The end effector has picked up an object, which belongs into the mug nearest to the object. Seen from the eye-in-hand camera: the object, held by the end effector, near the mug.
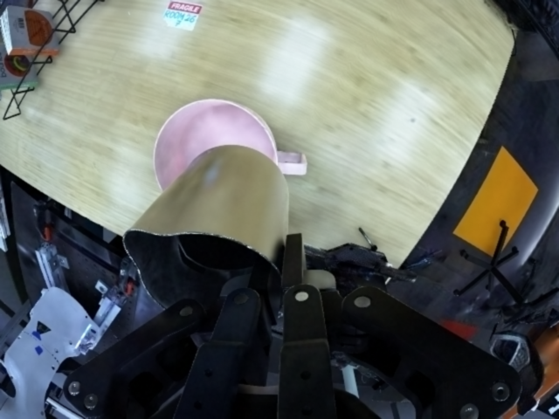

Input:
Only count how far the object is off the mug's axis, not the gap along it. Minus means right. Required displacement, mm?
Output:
33 mm

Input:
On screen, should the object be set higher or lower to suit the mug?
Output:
higher

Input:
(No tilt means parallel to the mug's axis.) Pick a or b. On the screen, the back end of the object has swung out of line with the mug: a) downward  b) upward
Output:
a

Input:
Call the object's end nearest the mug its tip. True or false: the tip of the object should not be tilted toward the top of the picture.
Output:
True

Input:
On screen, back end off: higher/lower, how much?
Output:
Lower, 9°
